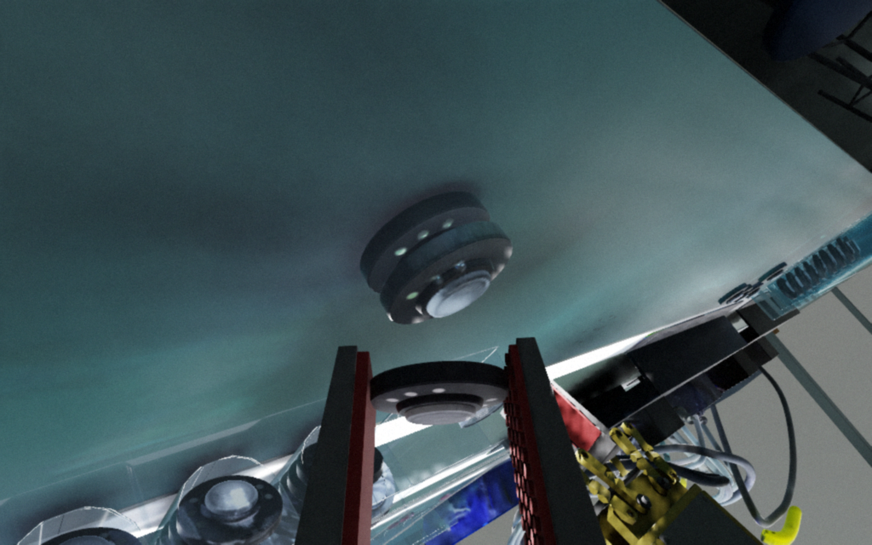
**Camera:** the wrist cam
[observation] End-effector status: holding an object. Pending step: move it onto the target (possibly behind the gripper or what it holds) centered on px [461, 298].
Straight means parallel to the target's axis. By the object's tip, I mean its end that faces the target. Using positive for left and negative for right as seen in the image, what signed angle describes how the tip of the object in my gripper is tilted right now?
-26°
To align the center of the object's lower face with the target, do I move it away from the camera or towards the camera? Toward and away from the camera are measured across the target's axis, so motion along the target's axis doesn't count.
towards
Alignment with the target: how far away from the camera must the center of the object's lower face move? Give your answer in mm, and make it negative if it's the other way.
-12.0
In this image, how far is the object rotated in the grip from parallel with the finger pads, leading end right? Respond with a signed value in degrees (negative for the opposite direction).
-1
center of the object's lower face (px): (438, 380)
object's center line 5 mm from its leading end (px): (439, 399)
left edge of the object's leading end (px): (371, 388)
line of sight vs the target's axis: 71°
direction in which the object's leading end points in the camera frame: [-0.06, -0.90, 0.42]
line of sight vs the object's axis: 76°
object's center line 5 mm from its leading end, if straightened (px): (447, 397)
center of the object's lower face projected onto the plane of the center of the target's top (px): (416, 342)
